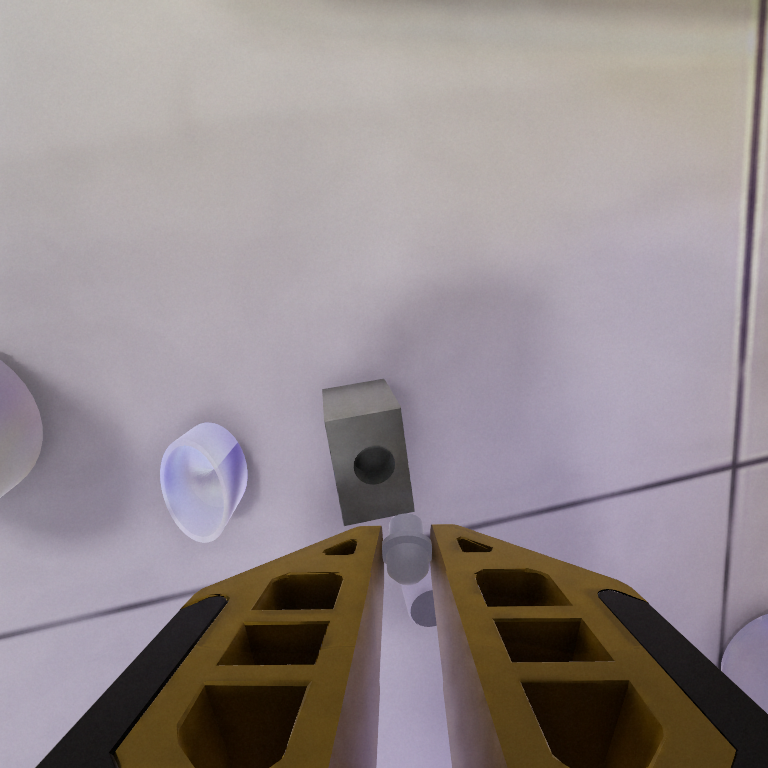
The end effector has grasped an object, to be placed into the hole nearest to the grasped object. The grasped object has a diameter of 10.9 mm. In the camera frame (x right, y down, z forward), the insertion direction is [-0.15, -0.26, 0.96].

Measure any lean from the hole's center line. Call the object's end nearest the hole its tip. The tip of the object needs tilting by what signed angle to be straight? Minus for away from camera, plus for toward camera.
-14.5°
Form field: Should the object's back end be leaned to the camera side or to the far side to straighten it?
The back end should be leaned 14.5° to the camera side.
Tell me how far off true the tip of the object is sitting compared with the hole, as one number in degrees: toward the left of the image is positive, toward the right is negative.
-13.1°
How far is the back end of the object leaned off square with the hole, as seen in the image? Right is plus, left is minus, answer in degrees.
-13.1°
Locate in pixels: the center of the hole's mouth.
[374, 465]
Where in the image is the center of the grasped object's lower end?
[406, 525]
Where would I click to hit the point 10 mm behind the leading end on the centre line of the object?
[407, 565]
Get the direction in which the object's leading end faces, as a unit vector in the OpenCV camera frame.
[0.01, -0.53, 0.85]
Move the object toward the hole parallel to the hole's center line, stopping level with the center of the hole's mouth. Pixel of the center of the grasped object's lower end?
[385, 464]
